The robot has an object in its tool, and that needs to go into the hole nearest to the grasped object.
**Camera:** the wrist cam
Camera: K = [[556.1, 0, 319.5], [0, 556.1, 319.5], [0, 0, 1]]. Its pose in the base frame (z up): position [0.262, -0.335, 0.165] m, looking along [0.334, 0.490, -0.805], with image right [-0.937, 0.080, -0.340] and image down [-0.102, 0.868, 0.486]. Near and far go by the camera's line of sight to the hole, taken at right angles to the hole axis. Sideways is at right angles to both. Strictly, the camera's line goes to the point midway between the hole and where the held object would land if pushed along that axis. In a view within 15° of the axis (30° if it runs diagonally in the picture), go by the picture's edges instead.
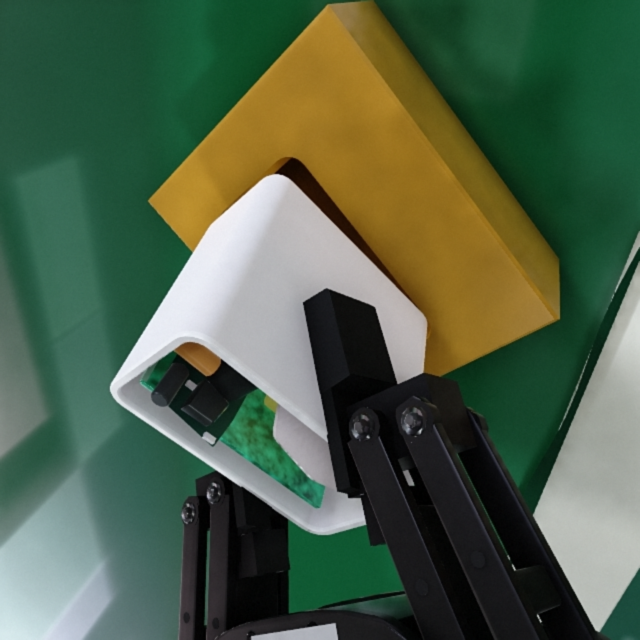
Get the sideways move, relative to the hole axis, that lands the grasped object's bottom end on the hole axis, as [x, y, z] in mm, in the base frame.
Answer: [2.2, 3.2, 0.0]
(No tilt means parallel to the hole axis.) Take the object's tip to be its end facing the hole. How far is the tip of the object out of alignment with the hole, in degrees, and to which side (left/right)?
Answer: 13 degrees, left
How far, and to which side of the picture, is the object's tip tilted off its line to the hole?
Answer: 13° to the left
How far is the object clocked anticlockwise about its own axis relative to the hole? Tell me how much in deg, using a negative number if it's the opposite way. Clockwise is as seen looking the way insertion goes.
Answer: -1
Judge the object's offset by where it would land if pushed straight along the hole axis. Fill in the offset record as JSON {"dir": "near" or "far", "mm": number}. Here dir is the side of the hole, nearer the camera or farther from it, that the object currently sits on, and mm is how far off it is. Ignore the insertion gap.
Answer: {"dir": "near", "mm": 3.9}
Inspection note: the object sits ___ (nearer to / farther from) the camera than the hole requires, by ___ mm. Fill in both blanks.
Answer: Nearer to, 3.9 mm
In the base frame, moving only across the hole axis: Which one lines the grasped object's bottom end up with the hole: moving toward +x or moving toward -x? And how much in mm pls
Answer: 2.2 mm +x
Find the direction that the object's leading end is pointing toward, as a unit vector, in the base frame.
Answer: [0.12, -0.21, -0.97]
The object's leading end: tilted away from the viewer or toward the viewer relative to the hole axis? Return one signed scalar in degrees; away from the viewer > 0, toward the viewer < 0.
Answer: -5
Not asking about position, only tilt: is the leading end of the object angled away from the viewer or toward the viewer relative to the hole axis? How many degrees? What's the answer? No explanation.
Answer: 5° toward
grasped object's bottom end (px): (321, 277)
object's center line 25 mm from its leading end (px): (300, 342)
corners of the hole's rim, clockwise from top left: (212, 220), (290, 148), (439, 334), (349, 381)
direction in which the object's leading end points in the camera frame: [0.20, -0.66, 0.72]
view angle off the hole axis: 33°
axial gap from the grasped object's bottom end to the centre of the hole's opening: 7.1 mm
